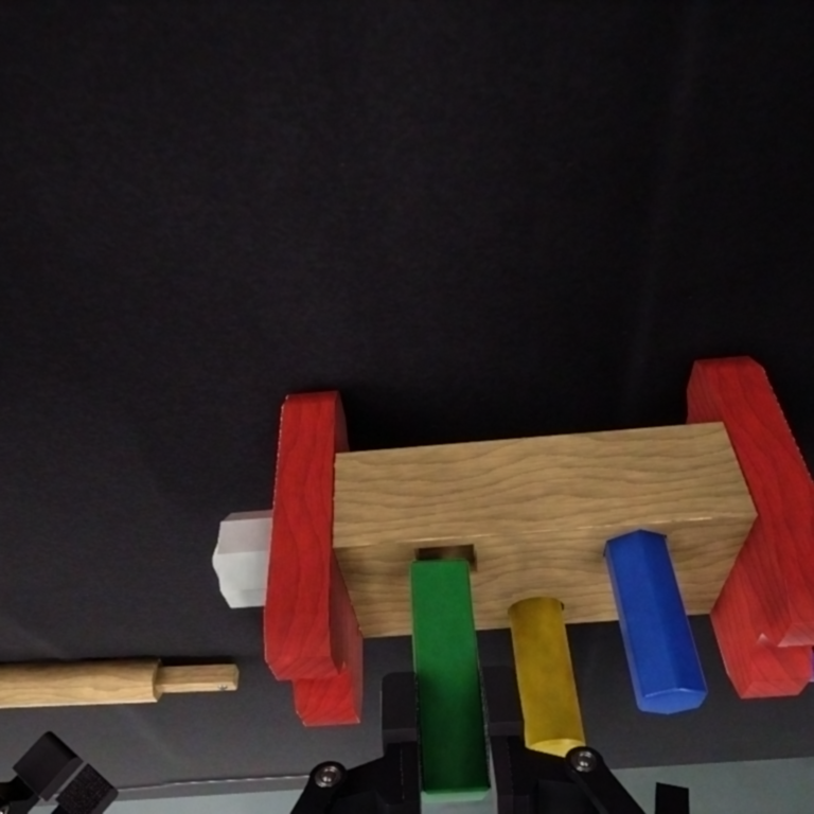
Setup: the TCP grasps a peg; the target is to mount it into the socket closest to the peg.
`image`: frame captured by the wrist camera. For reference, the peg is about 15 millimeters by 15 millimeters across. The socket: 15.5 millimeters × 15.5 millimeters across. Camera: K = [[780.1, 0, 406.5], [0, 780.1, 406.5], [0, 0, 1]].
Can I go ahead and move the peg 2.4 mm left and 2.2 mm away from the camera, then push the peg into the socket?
Not yet. That move goes the wrong way. Tilt the peg's rear end 6 degrees towards the camera, pivoting on its leading end. Twist it 5 degrees counterclockwise, as seen from its rear end. Shift the peg 2.4 mm right and 2.2 mm away from the camera. Then guide it straight in.

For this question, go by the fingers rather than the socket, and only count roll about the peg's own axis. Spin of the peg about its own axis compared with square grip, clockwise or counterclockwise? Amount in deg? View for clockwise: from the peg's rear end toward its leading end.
Clockwise, 3 degrees

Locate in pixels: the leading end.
[438, 569]

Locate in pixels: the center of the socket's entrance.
[446, 561]

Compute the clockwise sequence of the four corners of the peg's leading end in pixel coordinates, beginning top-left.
[409, 559], [468, 556], [464, 578], [409, 581]

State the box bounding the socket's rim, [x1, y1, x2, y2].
[415, 544, 476, 576]

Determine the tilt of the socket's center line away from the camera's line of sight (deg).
62 degrees

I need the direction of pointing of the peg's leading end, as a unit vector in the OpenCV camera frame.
[-0.05, -0.83, 0.55]

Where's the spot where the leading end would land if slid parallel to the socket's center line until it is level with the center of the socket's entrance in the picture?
[437, 557]

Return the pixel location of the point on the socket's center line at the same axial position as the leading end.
[447, 572]

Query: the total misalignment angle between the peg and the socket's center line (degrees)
6 degrees
